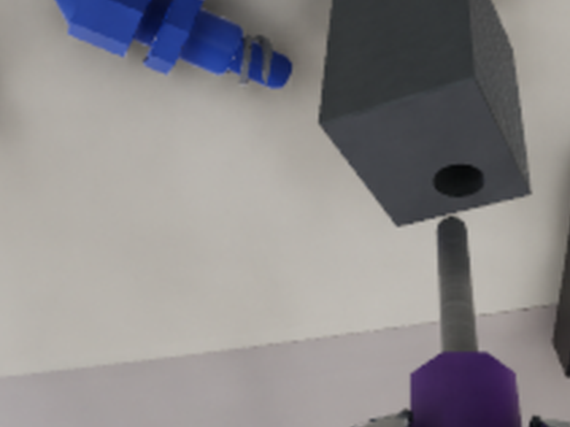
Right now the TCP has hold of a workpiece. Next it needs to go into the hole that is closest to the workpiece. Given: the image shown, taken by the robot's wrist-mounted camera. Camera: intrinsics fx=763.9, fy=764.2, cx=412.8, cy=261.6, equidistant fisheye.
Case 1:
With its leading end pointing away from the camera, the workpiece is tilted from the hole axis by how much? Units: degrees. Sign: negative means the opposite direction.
18

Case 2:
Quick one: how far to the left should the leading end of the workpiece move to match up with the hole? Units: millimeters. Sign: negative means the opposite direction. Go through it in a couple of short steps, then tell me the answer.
Leading end at [451, 222], hole at [459, 181]
Gap along the axis ≈ 10.2 mm
Pushed straight in, it lands at [449, 181]
Its miss has a component of 9.7 px to the left
Scale that way ≈ 4.92 px/mm
Offset = 9.7 / 4.92 = 2.0 mm
Answer: -2.0
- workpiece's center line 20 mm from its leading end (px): [455, 291]
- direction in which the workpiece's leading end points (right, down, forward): [0.00, -0.64, 0.77]
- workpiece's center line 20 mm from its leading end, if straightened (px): [454, 312]
